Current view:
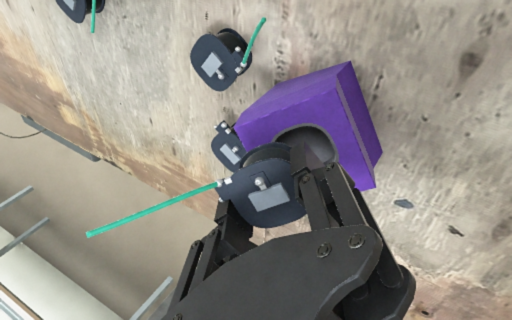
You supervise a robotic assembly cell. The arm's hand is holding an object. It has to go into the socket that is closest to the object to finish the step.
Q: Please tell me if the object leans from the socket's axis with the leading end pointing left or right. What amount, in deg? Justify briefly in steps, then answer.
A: Leading end at (272,171)
50 mm back along its center line: (262,239)
If it were straight, that would be at (252,239)
The difference has a component of 9.9 px right
At about 2.62 px/mm, that's 9.9 / 2.62 = 3.8 mm
Its rear end leans asin(3.8 / 50) = 4° that way, so its leading end points left
=> 4° left

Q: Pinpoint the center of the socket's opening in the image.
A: (303,154)

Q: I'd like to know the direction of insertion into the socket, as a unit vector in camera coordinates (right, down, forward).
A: [0.19, -0.50, 0.84]

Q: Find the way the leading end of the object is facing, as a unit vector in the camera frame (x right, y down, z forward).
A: [0.12, -0.49, 0.86]

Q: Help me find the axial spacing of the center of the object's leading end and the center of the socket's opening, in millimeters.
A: 22.1

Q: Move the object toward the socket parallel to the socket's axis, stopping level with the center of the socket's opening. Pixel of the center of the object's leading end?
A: (279,150)
